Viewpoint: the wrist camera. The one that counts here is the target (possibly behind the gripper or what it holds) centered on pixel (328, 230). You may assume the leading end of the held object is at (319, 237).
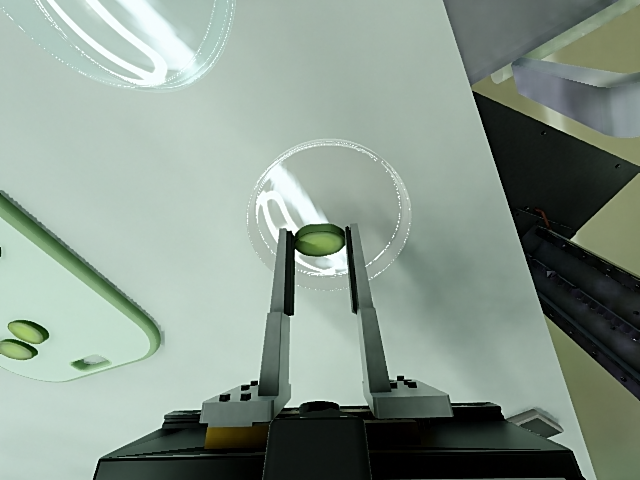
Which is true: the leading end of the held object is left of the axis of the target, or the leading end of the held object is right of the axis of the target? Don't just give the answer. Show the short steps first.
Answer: Leading end at (319, 237), target at (328, 230)
Gap along the axis ≈ 7.6 mm
Pushed straight in, it lands at (319, 231)
Its miss has a component of 8.6 px left
Scale that way ≈ 1.54 px/mm
Offset = 8.6 / 1.54 = 5.6 mm
So: left

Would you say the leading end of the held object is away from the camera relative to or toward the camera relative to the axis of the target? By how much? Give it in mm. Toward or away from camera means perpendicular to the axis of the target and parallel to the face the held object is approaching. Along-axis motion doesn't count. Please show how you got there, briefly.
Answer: Leading end at (319, 237), target at (328, 230)
Gap along the axis ≈ 7.6 mm
Pushed straight in, it lands at (319, 231)
Its miss has a component of 1.0 px away from the camera
Scale that way ≈ 1.36 px/mm
Offset = 1.0 / 1.36 = 0.7 mm
So: away, 0.7 mm

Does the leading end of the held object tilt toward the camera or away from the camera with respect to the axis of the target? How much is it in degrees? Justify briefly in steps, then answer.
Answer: If it were straight, the held object would be seen about 30° from end-on
It's seen about 58° from end-on
Its back end leans 58 - 30 = 28° away from the camera, so its leading end points toward the camera
So: toward, 28 degrees

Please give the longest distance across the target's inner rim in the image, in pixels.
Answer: 160 px

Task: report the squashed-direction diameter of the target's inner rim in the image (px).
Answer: 143 px

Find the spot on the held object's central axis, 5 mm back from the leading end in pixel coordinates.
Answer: (320, 244)

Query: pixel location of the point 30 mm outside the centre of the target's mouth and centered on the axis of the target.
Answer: (330, 257)

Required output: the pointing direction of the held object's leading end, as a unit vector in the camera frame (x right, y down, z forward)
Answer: [-0.03, -0.85, 0.52]
